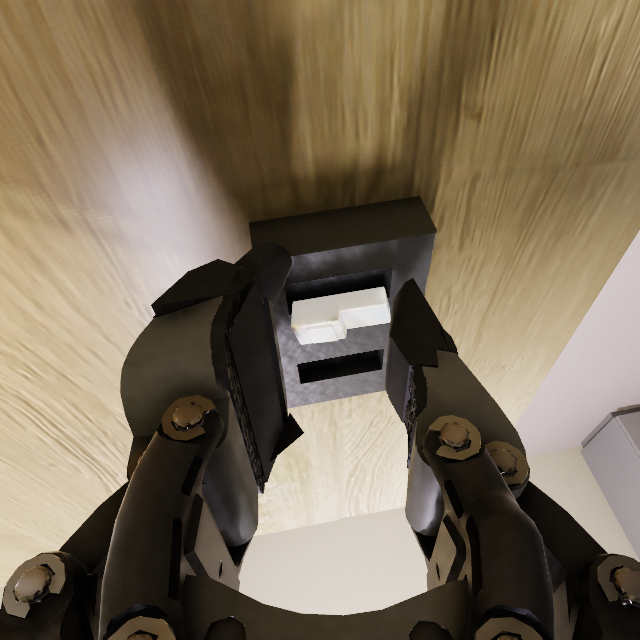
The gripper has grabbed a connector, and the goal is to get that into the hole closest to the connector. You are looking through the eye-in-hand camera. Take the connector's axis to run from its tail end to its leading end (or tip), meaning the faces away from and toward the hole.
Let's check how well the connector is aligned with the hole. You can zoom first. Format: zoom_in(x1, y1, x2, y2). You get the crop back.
zoom_in(200, 170, 430, 400)
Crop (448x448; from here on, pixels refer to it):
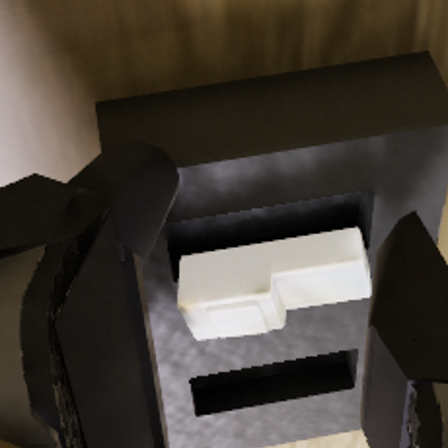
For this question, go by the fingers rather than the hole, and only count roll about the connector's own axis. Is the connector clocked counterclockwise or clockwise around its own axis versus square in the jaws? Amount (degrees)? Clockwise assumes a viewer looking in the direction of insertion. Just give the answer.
counterclockwise, 12°
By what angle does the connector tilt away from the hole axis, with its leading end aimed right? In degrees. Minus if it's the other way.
11
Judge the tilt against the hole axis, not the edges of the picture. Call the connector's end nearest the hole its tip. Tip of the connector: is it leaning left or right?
Right.
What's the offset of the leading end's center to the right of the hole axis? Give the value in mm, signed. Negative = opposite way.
-0.4
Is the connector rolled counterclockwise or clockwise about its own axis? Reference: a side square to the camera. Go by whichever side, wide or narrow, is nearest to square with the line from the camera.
counterclockwise
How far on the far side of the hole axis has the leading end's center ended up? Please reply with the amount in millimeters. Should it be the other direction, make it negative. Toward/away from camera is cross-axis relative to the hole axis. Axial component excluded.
0.6
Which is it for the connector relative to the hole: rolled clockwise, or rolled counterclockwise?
counterclockwise
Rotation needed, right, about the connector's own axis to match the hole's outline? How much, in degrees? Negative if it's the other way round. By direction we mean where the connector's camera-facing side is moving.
13
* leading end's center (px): (274, 259)
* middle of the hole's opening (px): (271, 237)
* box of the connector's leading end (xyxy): [179, 224, 369, 291]
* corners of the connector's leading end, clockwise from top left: (179, 254), (359, 224), (369, 264), (198, 291)
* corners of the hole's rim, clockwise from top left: (163, 223), (375, 188), (369, 250), (173, 283)
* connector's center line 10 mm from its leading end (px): (275, 316)
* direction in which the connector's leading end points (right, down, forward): [0.01, -0.79, 0.61]
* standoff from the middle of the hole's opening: 3.7 mm
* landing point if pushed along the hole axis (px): (269, 240)
